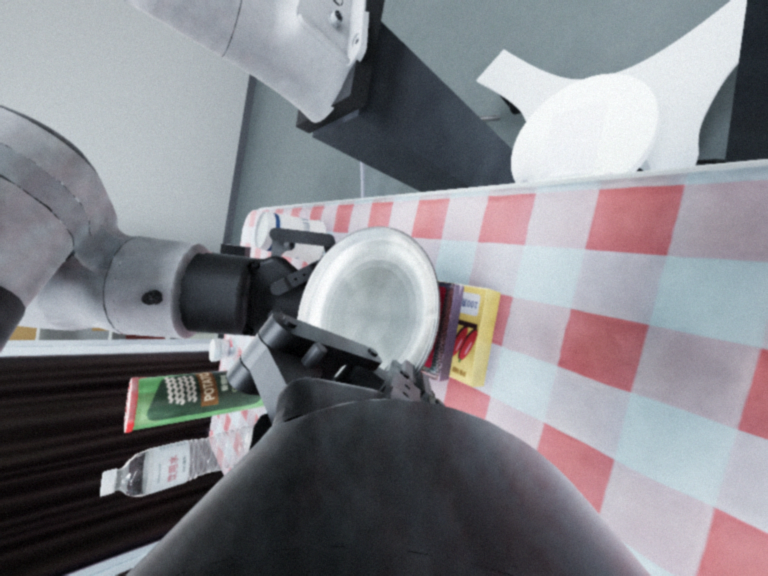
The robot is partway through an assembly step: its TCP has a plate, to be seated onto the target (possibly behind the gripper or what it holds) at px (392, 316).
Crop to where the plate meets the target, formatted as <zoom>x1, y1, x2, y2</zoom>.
<zoom>310, 160, 590, 440</zoom>
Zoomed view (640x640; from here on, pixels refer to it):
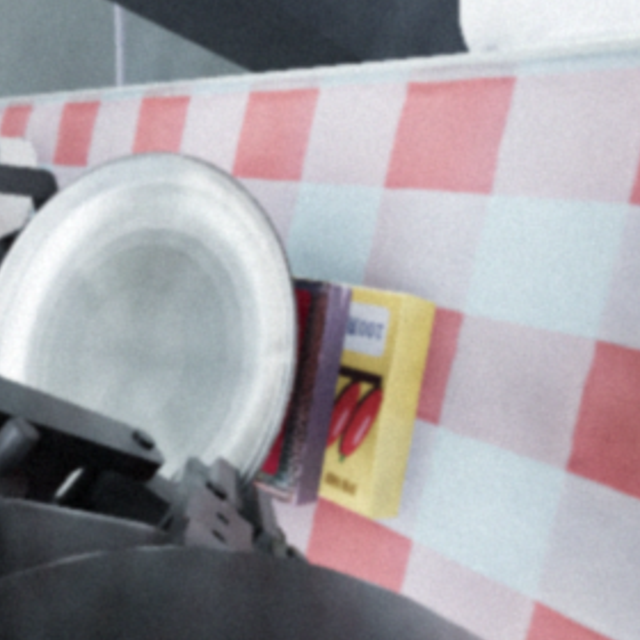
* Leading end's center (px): x=132, y=358
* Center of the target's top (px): x=189, y=357
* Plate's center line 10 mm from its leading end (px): x=112, y=352
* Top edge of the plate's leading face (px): x=155, y=214
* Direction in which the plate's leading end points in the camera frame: [0.61, 0.26, 0.75]
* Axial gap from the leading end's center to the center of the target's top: 46 mm
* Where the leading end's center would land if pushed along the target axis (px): x=223, y=362
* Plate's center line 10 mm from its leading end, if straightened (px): x=108, y=356

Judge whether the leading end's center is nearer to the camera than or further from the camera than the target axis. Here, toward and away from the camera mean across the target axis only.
Nearer

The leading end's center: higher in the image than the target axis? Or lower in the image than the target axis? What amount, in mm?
1 mm lower

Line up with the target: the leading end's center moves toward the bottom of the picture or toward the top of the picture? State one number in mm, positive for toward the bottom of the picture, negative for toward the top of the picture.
-1

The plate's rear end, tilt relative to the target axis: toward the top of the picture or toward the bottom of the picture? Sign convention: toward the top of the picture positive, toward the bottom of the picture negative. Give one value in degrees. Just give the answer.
9

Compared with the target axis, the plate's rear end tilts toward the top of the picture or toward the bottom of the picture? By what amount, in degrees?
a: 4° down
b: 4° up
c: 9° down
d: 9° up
d

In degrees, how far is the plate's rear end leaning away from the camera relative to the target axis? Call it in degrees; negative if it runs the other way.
-9

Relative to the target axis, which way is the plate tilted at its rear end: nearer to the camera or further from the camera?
Nearer
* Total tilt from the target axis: 12°
